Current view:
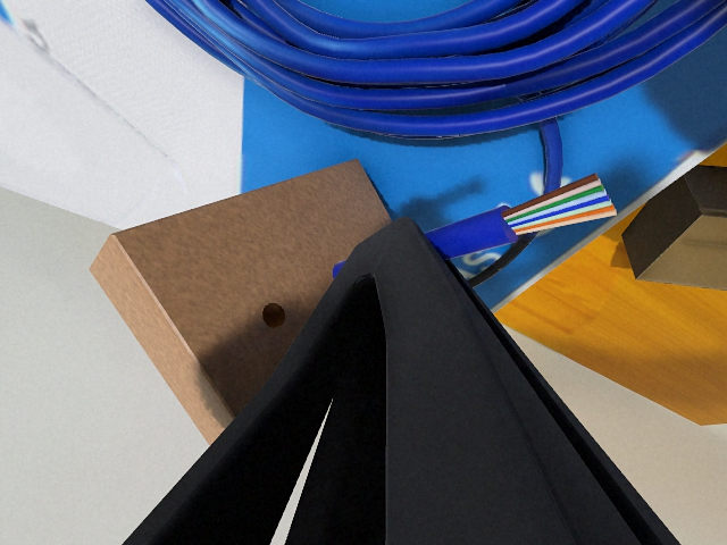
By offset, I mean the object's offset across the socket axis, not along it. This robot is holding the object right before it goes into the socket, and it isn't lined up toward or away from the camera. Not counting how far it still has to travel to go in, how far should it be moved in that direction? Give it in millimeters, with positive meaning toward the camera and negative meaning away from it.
-0.9 mm
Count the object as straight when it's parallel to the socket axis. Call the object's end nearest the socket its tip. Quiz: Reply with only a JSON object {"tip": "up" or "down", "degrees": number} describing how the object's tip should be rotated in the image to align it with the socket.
{"tip": "down", "degrees": 5}
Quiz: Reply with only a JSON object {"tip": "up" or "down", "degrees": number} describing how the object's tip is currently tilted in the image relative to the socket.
{"tip": "up", "degrees": 5}
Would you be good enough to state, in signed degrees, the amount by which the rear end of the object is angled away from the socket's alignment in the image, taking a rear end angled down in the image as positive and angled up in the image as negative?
+5°
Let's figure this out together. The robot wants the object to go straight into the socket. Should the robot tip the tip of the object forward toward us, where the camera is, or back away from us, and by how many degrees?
Forward toward us, 6 degrees.
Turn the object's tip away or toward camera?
toward
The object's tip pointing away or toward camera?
away
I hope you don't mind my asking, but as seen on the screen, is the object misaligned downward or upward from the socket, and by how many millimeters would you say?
Upward, 2.7 mm
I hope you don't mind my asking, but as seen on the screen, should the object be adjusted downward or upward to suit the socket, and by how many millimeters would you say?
Downward, 2.7 mm
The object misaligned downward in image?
No
